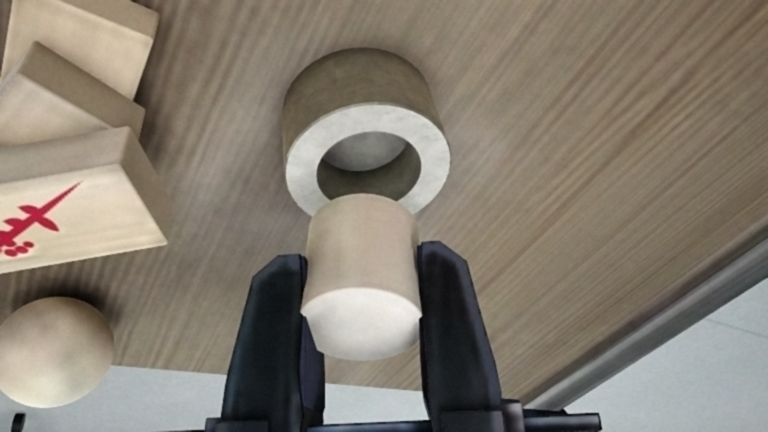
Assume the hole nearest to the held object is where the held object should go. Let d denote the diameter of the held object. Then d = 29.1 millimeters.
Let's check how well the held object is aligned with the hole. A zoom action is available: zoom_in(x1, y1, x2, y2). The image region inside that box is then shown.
zoom_in(180, 30, 520, 370)
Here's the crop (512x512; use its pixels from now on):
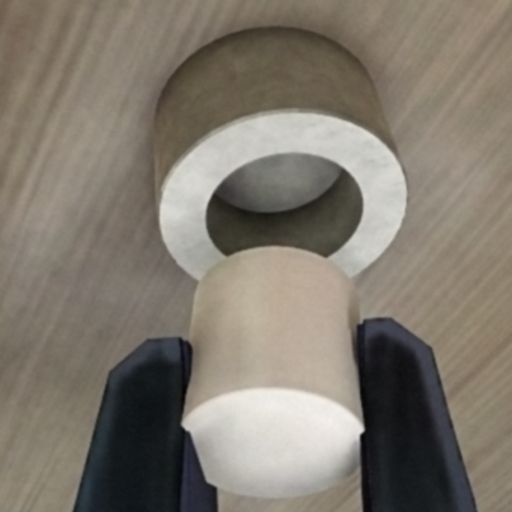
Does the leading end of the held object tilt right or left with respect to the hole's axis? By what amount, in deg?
right, 8°
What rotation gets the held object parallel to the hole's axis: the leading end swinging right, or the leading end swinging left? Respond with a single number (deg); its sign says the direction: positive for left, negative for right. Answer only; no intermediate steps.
8
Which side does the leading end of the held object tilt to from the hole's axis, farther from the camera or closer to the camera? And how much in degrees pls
farther, 3°
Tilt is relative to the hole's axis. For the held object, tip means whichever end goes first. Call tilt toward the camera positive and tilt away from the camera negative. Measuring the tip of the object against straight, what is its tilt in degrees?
-3°
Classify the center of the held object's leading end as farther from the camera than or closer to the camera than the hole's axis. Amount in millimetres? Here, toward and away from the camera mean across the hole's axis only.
farther, 2.1 mm
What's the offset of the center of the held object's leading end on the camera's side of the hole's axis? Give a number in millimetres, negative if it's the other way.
-2.1
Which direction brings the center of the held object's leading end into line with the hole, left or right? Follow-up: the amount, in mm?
right, 4.4 mm
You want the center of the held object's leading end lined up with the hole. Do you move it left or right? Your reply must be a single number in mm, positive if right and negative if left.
4.4
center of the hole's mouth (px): (285, 215)
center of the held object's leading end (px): (277, 305)
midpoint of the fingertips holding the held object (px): (274, 353)
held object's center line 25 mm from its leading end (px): (273, 422)
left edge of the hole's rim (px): (206, 229)
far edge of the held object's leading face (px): (286, 358)
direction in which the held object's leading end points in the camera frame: [0.00, -0.70, 0.71]
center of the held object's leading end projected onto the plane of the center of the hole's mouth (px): (264, 227)
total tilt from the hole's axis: 9°
